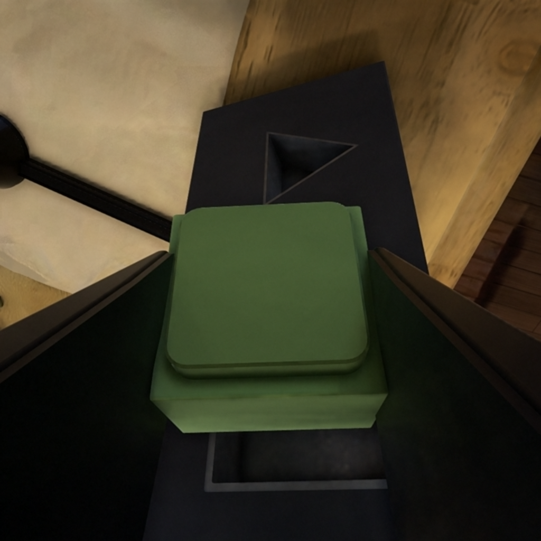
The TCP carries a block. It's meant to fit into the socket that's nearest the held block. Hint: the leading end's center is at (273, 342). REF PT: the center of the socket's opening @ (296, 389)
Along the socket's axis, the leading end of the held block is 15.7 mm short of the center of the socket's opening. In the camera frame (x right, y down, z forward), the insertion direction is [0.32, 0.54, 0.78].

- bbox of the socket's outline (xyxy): [210, 304, 393, 483]
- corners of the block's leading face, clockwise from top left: (195, 273), (350, 267), (371, 428), (181, 433)
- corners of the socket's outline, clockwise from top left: (225, 324), (373, 304), (393, 478), (210, 483)
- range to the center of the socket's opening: 9.6 cm
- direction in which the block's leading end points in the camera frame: [0.05, 0.54, 0.84]
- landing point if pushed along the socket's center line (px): (296, 372)
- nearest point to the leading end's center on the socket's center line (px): (273, 361)
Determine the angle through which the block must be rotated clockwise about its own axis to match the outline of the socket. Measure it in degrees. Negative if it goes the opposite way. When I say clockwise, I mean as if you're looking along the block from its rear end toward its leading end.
2.1
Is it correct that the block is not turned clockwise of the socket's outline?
Yes
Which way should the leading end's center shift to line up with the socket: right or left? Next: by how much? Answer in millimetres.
0 mm
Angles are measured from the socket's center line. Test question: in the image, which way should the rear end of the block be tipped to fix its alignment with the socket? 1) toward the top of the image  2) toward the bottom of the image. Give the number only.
1
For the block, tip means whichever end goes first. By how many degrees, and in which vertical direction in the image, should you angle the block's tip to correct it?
2.1° down
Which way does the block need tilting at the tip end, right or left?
Right
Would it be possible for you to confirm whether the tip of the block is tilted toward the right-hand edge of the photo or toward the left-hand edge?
It is tilted toward the left-hand edge.
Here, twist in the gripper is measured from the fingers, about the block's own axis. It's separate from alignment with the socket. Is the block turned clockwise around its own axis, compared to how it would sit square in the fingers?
no
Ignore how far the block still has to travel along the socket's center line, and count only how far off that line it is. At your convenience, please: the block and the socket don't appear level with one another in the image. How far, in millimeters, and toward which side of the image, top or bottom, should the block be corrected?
Toward the bottom, 4 mm
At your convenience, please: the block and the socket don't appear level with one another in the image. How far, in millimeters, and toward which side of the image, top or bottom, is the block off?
Toward the top, 4 mm
